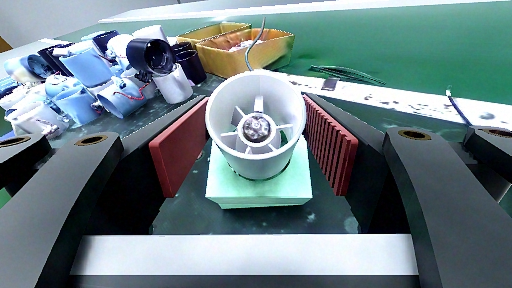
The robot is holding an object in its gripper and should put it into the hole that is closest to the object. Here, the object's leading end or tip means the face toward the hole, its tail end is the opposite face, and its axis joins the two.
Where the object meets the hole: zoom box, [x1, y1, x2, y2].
[210, 90, 350, 230]
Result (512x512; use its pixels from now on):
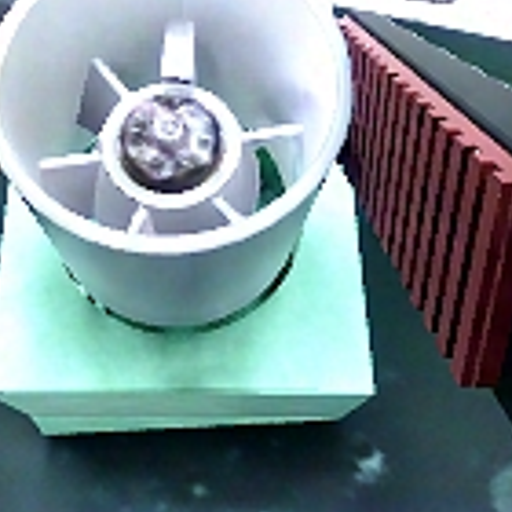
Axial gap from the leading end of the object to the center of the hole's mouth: 3 mm
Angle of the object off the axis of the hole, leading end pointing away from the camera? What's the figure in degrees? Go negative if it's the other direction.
+3
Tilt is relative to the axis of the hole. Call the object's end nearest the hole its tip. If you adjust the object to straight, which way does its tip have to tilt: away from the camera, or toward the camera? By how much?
Toward the camera, 3 degrees
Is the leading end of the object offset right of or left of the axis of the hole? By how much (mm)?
1 mm left
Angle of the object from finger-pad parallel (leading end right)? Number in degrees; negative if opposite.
0
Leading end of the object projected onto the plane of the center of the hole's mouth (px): (175, 211)
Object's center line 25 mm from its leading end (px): (171, 158)
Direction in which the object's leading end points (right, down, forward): [0.03, 0.37, 0.93]
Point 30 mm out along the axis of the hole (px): (171, 150)
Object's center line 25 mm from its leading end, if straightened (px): (168, 152)
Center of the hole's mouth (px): (178, 212)
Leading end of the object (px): (174, 205)
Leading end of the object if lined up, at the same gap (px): (177, 206)
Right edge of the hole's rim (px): (301, 198)
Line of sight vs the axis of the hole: 24°
